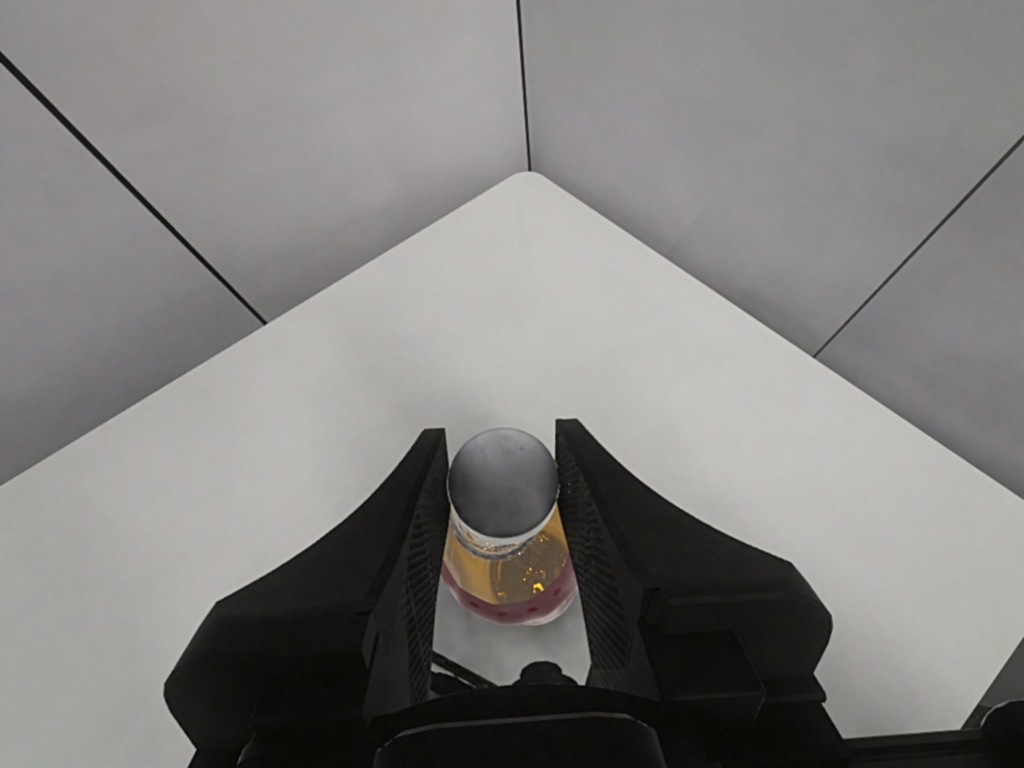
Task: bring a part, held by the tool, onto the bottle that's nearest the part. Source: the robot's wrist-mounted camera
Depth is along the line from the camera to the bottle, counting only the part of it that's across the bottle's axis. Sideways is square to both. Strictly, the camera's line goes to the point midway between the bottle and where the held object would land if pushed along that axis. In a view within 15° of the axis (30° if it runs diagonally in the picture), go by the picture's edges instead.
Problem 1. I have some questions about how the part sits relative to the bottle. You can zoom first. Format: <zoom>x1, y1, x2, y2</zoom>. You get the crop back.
<zoom>410, 410, 600, 600</zoom>
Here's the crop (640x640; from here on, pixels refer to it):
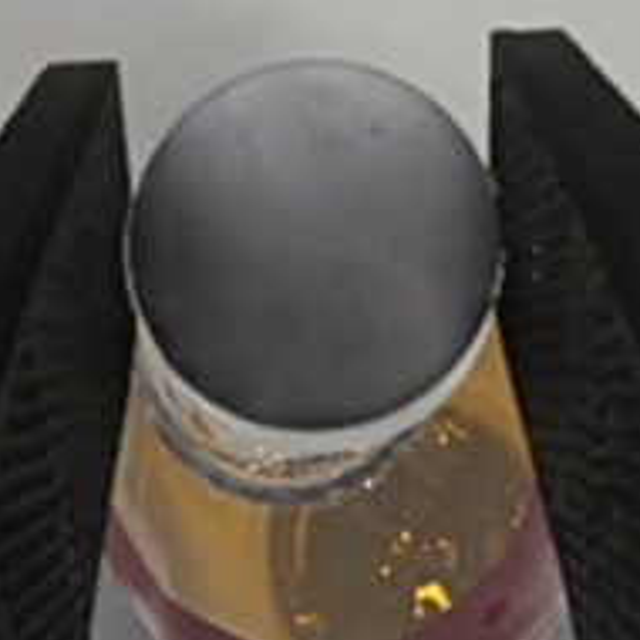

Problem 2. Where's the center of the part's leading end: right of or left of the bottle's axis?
Right

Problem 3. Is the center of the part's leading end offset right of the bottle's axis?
Yes

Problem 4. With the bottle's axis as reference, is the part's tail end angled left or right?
Right

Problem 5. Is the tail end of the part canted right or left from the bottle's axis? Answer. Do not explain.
Right
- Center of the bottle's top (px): (267, 301)
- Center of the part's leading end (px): (320, 269)
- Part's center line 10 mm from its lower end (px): (314, 238)
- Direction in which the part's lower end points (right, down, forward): [0.03, 0.47, 0.88]
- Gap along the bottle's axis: 5 mm
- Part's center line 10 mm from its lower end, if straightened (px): (305, 236)
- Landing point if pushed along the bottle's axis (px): (326, 285)
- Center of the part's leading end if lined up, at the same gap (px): (258, 285)
